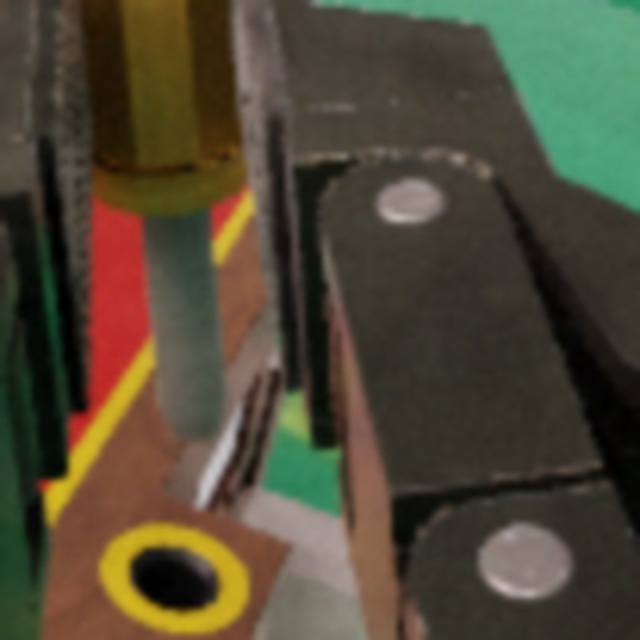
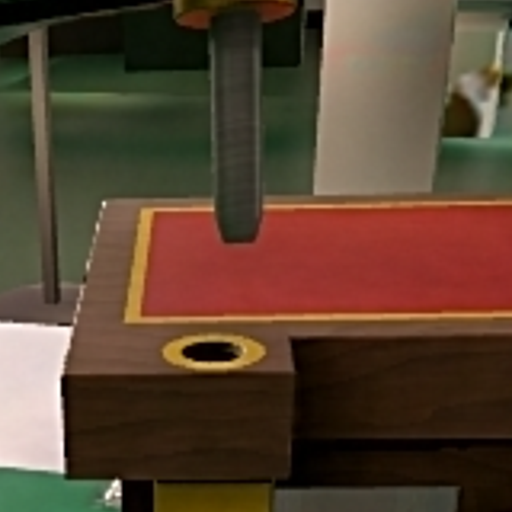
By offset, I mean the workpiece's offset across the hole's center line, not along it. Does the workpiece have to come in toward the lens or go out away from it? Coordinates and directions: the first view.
in

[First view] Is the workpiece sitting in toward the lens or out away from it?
out

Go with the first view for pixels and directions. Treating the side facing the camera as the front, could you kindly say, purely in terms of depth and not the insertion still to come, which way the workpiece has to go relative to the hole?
Toward the front

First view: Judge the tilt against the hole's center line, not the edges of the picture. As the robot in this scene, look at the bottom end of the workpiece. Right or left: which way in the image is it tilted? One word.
right

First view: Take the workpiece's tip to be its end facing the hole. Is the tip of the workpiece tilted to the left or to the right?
The tip is tilted to the right.

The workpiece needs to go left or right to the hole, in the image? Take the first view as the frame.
Right

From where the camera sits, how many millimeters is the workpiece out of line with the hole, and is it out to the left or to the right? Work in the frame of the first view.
1.2 mm, to the left

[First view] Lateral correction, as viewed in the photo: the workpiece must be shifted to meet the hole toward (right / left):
Right
